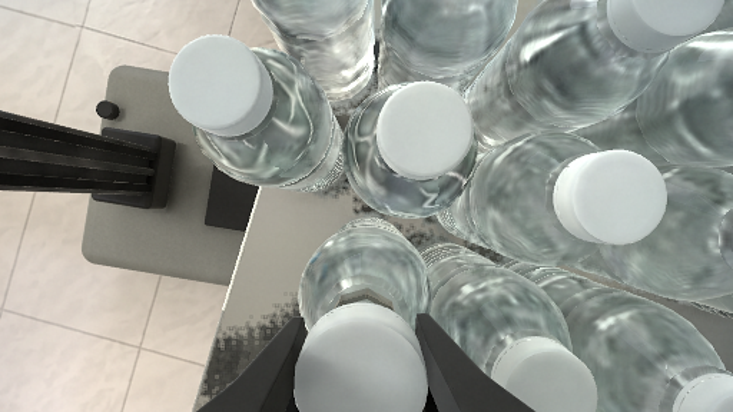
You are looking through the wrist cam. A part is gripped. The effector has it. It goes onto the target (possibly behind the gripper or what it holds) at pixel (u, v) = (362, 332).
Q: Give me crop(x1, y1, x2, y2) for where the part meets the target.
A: crop(240, 192, 460, 412)
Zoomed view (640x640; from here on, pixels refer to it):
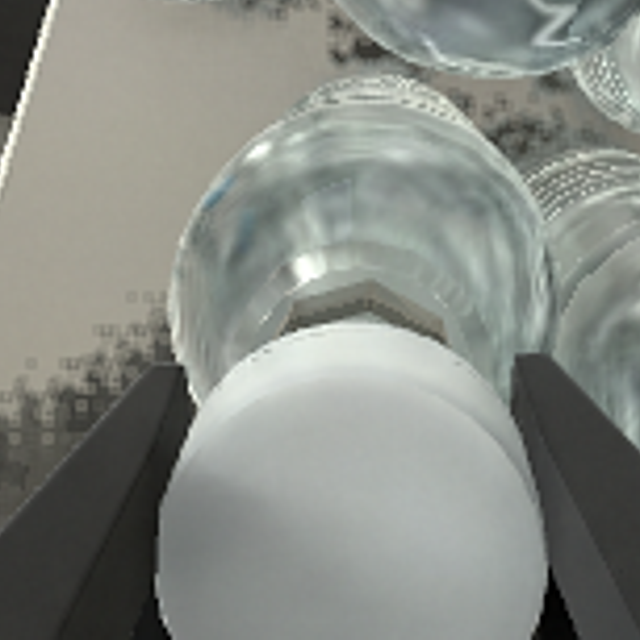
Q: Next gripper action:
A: Move the part 2 mm to the far side. Then slide it straight on.
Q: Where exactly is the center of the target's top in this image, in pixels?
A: [357, 408]
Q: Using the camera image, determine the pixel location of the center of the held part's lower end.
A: [354, 494]
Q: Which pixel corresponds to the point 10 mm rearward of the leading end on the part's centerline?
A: [351, 544]
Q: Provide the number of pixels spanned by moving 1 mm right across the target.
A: 9.7
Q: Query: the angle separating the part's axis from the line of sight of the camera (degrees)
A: 20.7°
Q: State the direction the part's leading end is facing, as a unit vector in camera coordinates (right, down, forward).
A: [0.01, -0.04, 1.00]
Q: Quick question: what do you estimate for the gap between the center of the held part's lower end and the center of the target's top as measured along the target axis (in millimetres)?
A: 30 mm
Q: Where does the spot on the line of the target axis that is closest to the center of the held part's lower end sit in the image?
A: [349, 512]
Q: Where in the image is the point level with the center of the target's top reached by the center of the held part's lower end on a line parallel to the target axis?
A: [361, 393]
